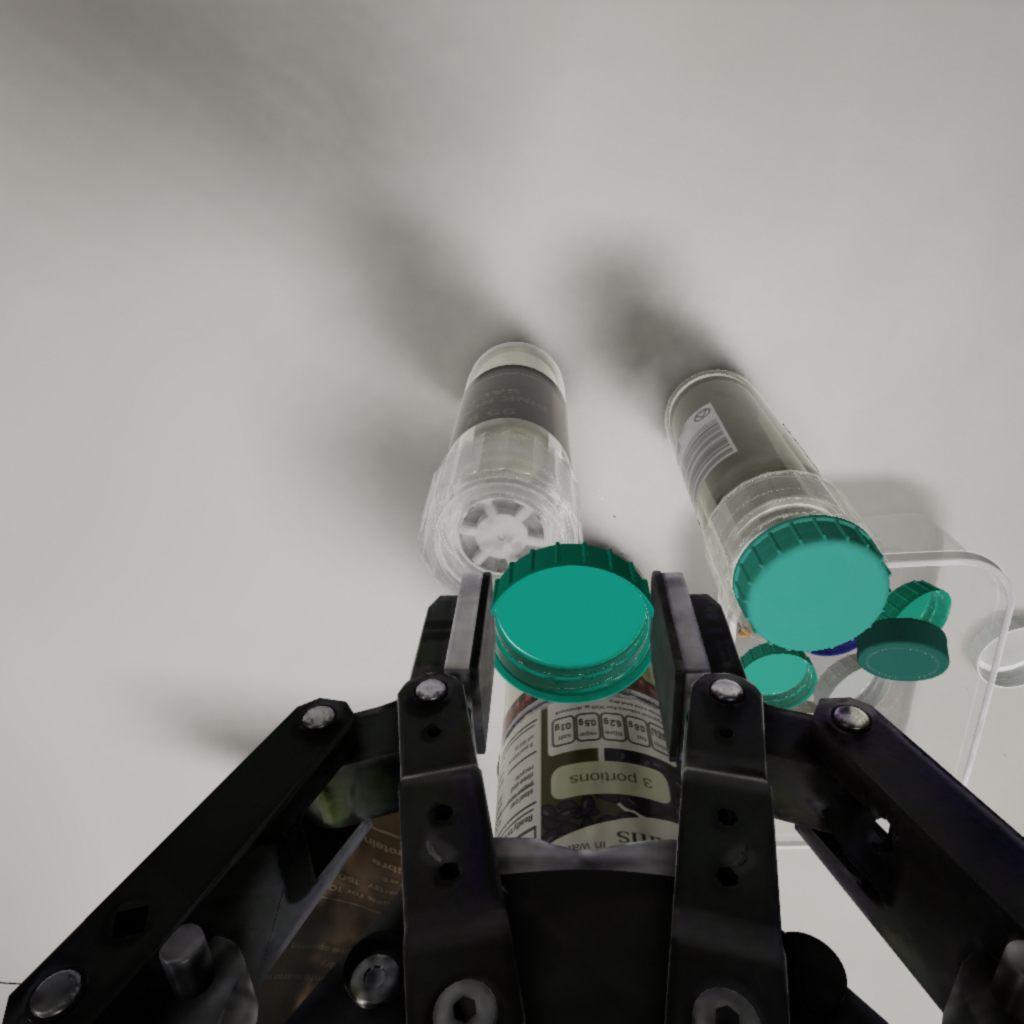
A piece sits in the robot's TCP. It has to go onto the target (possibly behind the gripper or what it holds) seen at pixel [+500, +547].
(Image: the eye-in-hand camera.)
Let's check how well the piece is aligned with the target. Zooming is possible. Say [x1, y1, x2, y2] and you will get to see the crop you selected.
[330, 350, 750, 770]
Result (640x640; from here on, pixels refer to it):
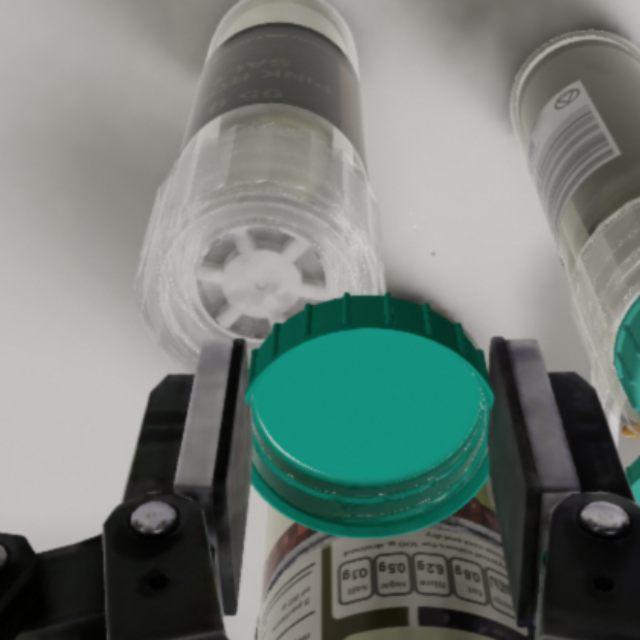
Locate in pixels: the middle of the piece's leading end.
(365, 391)
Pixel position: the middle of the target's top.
(259, 301)
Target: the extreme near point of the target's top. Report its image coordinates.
(259, 210)
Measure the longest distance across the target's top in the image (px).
203 px
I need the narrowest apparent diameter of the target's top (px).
170 px
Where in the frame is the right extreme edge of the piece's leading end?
(491, 394)
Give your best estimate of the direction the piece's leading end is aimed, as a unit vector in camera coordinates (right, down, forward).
[0.05, -0.51, 0.86]
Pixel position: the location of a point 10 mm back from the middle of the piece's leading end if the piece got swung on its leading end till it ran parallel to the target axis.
(368, 431)
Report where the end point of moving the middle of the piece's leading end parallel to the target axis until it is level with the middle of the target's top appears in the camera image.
(360, 289)
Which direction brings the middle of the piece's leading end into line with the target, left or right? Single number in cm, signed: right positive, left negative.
-1.84
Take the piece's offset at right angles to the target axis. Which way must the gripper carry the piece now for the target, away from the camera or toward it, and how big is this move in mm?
Away from the camera, 3.0 mm.
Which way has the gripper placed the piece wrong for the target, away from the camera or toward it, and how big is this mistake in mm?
Toward the camera, 3.0 mm.
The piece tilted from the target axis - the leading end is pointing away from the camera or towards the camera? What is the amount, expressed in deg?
towards, 1.3°
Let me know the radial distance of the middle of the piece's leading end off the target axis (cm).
1.87 cm
